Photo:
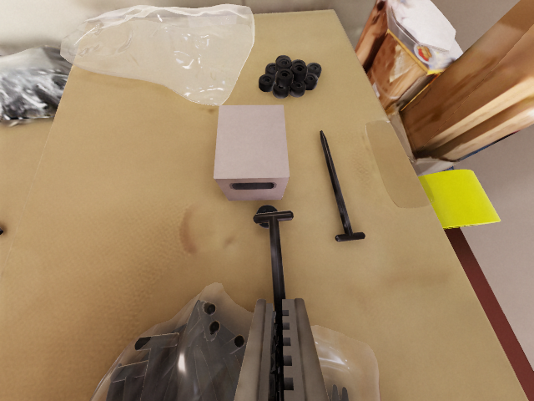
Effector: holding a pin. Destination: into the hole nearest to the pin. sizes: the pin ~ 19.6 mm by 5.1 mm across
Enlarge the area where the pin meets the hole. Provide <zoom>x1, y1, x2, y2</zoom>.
<zoom>160, 140, 400, 380</zoom>
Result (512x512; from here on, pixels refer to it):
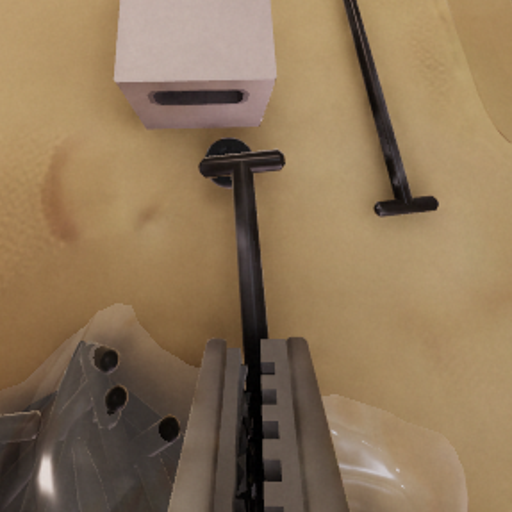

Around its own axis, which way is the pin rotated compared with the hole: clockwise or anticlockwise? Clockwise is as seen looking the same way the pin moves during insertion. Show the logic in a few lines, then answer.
Across its leading end, its midline runs from (199, 158) to (283, 149)
Matched to the hole, that would run from (198, 156) to (282, 152)
So it's rolled about 10° anticlockwise
Answer: Anticlockwise

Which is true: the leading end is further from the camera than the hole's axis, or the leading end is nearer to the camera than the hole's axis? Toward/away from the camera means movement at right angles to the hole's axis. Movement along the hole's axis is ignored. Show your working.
Leading end at (240, 154), hole at (199, 97)
Gap along the axis ≈ 17.4 mm
Pushed straight in, it lands at (237, 85)
Its miss has a component of 11.2 px nearer to the camera
Scale that way ≈ 1.62 px/mm
Offset = 11.2 / 1.62 = 6.9 mm
Answer: Nearer

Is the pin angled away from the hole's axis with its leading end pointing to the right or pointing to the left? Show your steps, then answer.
Leading end at (240, 154)
30 mm back along its center line: (252, 298)
If it were straight, that would be at (247, 297)
The difference has a component of 4.1 px to the right
At about 4.99 px/mm, that's 4.1 / 4.99 = 0.8 mm
Its back end leans asin(0.8 / 30) = 2° that way, so its leading end points to the left
Answer: Left

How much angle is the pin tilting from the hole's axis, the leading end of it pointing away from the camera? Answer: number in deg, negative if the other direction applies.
5

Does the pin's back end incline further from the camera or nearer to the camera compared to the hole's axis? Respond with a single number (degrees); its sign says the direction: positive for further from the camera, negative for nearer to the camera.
-5
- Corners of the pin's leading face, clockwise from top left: (197, 156), (283, 146), (283, 152), (201, 161)
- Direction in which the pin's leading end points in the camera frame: [-0.06, -0.92, 0.40]
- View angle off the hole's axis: 66 degrees
